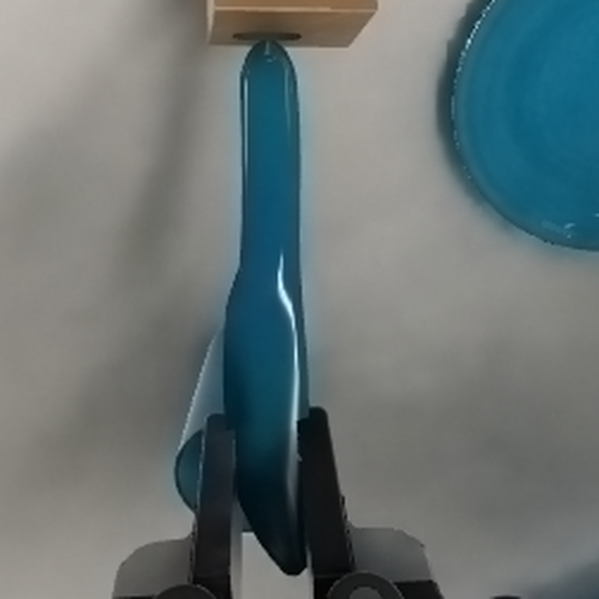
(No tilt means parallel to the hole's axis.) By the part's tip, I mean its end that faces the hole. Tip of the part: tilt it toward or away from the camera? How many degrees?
Away, 4°
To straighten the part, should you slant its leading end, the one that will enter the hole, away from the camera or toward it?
away
